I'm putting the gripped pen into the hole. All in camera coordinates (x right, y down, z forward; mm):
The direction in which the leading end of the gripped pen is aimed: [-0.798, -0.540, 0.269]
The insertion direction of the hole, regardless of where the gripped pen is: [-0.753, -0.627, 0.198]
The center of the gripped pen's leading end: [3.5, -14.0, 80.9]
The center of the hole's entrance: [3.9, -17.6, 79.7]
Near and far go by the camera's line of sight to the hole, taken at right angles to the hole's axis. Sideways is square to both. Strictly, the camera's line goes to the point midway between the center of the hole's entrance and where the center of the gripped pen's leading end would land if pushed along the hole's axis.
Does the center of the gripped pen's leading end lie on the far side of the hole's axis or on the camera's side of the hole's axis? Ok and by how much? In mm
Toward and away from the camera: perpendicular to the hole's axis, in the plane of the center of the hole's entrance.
Far side, 1 mm
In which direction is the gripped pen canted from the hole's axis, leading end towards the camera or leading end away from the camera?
Away
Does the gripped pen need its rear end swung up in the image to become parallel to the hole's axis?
No
